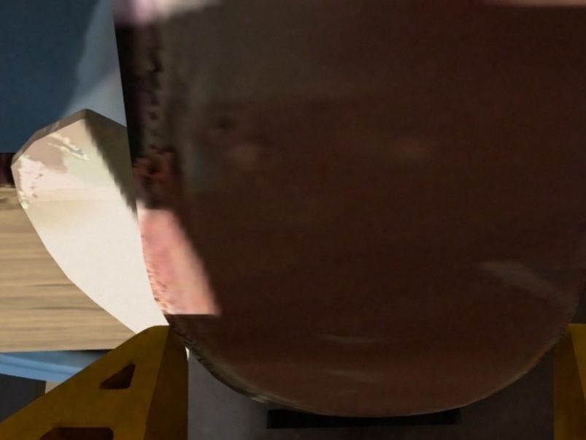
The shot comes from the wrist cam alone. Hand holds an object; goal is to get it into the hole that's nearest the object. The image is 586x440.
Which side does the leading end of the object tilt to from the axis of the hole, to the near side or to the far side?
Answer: Far side
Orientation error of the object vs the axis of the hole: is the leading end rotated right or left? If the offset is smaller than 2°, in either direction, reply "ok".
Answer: ok
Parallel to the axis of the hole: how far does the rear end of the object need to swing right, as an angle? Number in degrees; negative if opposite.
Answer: 0
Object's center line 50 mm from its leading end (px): (366, 372)
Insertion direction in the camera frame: [0.01, 0.42, 0.91]
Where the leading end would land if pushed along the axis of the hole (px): (362, 414)
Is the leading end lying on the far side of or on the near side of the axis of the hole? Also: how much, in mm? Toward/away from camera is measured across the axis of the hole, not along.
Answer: Far side, 0.5 mm
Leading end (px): (362, 411)
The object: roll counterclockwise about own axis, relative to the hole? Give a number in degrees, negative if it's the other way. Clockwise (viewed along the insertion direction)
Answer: -2
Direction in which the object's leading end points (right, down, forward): [0.02, 0.29, 0.96]
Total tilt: 8°
